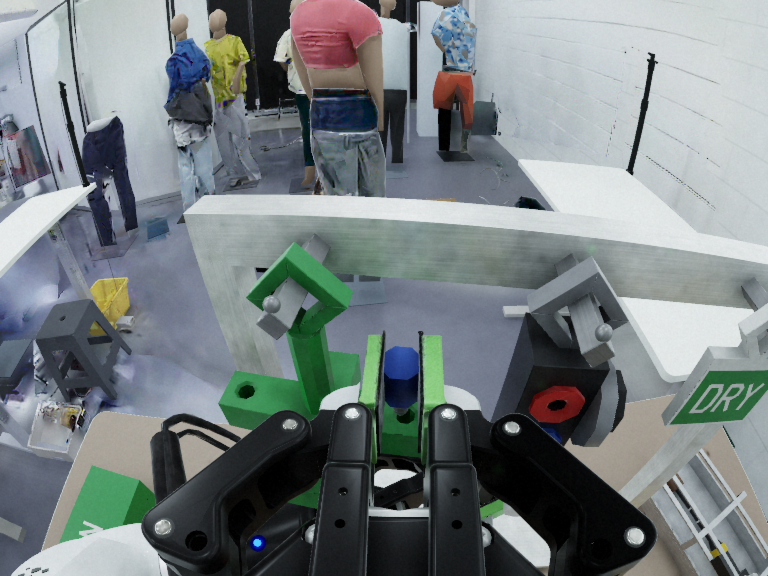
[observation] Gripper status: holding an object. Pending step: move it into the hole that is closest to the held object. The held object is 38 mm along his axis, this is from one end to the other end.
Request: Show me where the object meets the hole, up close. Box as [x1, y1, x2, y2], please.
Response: [340, 350, 450, 460]
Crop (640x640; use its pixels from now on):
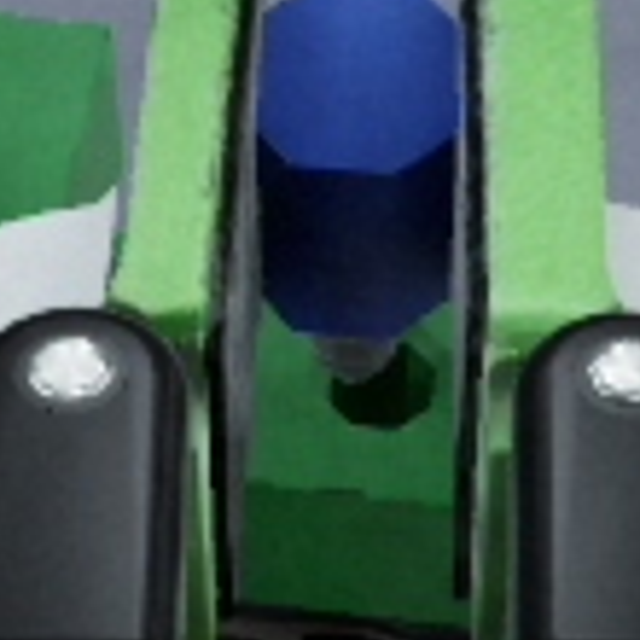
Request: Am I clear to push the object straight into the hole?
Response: No. Swing the object's top 5° further from the camera, pivoting on its lower end. Move the object 2.3 mm to the right and 6.7 mm further from the camera. Then slide it straight in.
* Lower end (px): [352, 362]
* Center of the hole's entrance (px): [380, 373]
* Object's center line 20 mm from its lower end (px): [354, 223]
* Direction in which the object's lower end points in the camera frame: [0.03, 0.74, 0.67]
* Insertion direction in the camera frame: [0.02, 0.79, 0.61]
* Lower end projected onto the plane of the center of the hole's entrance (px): [350, 439]
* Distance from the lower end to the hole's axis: 7.1 mm
